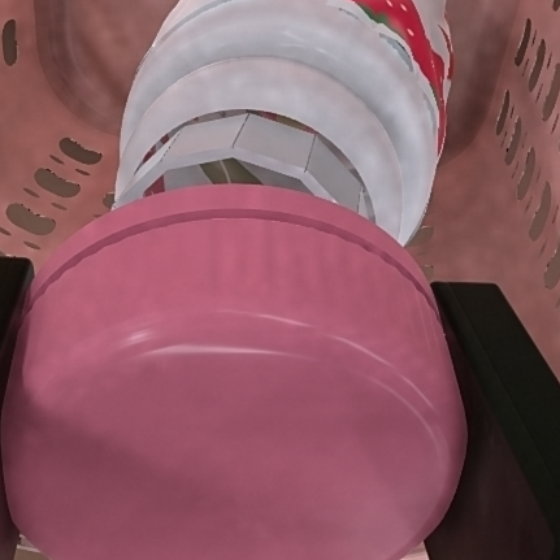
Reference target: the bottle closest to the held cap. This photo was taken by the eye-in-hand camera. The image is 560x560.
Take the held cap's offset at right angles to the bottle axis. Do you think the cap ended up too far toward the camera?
Yes

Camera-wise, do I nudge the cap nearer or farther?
farther

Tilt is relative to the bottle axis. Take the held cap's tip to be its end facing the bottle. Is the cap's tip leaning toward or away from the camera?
It's leaning toward the camera.

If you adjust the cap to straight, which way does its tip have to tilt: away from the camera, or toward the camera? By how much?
Away from the camera, 9 degrees

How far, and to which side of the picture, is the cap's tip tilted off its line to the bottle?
13° to the left

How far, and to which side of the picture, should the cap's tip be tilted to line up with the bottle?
13° to the right

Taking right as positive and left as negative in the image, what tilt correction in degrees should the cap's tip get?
13°

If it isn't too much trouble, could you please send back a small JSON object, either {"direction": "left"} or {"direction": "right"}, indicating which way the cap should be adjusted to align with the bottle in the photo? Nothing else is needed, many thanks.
{"direction": "left"}

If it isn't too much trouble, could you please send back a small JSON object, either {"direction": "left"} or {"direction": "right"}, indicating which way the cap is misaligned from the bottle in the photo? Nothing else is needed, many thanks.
{"direction": "right"}

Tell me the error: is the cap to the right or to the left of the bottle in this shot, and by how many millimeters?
To the right, 2.7 millimeters
